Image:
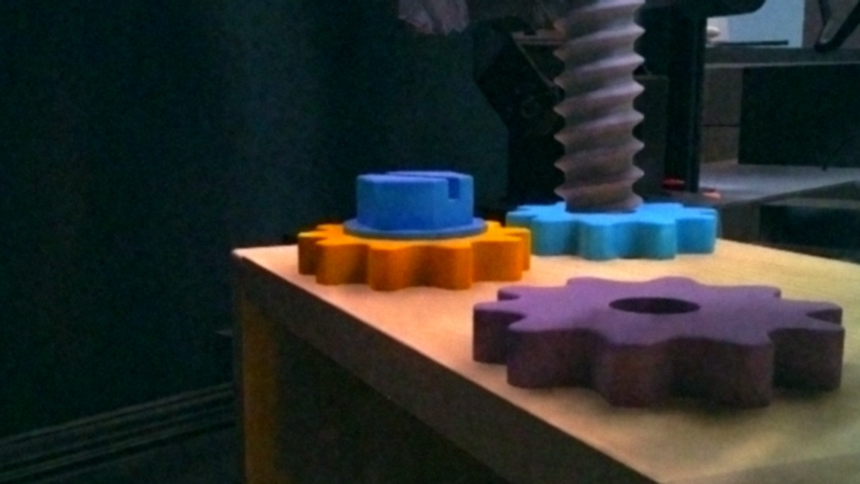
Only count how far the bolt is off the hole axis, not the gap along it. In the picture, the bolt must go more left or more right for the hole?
More right

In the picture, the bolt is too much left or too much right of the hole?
Too much left

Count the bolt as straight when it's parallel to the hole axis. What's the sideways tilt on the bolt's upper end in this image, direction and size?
Left, 2°

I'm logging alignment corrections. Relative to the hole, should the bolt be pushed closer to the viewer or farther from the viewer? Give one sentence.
It should be pushed farther from the viewer.

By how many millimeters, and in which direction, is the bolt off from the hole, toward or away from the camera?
5.2 mm toward the camera

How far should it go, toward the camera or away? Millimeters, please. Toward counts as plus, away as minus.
-5.2 mm
